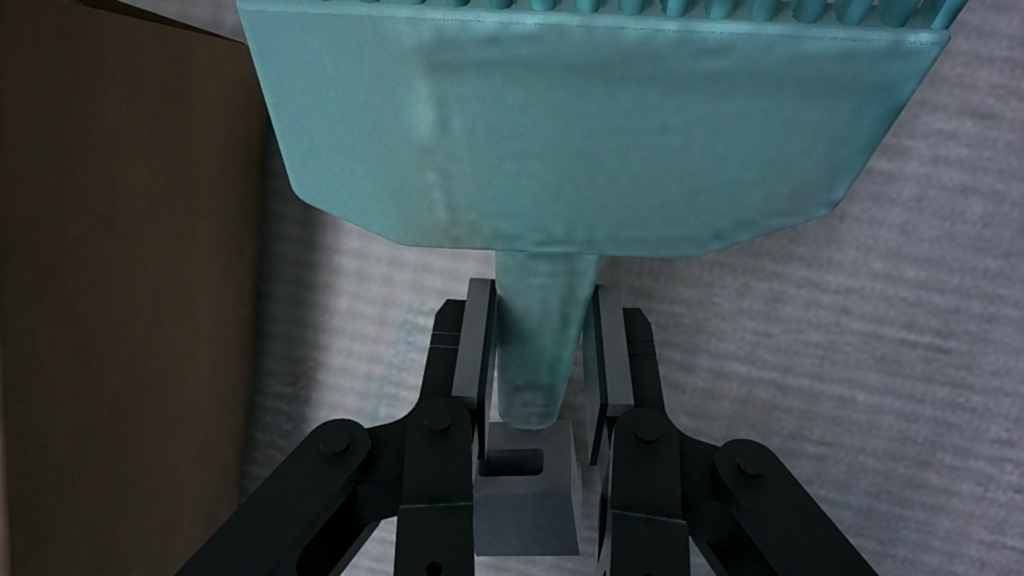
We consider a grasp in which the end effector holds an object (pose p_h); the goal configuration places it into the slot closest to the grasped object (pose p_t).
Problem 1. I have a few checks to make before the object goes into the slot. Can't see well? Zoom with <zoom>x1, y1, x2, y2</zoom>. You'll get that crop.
<zoom>370, 220, 670, 520</zoom>
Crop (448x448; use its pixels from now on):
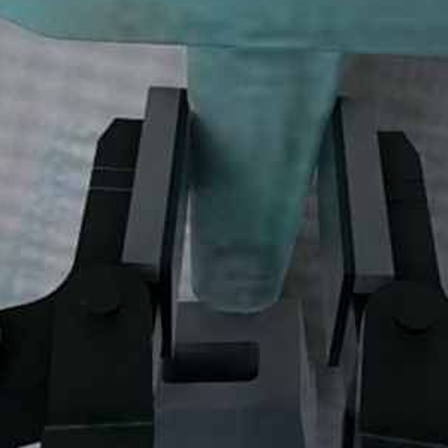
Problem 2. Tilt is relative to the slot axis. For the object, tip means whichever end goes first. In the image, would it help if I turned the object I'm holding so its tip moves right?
Yes
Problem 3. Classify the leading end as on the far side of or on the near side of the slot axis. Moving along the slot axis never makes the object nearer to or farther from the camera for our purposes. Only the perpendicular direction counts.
Far side
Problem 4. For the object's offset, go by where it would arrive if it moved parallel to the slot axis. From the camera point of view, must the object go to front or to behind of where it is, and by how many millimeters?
To front, 3.6 mm
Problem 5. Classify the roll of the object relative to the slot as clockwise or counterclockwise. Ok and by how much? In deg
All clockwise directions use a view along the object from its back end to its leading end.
Counterclockwise, 1°
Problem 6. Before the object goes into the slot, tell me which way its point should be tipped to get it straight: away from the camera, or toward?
Toward
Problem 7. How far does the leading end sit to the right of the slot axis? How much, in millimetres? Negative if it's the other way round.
7.7
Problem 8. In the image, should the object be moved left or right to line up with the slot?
Left
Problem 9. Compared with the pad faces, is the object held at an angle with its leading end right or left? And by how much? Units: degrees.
Left, 2°
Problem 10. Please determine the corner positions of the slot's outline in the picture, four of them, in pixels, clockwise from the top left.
[164, 343], [260, 340], [258, 381], [159, 383]
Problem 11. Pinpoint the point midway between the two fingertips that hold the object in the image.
[256, 160]
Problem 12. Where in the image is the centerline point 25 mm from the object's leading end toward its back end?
[243, 229]
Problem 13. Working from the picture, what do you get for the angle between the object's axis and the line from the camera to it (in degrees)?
29°
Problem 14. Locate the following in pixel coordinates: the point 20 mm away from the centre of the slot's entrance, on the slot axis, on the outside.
[196, 300]
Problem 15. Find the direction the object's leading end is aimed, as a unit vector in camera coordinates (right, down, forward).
[-0.04, 0.64, 0.77]
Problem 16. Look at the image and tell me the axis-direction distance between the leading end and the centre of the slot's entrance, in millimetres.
14.9 mm
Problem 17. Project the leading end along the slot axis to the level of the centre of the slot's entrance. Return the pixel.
[243, 341]
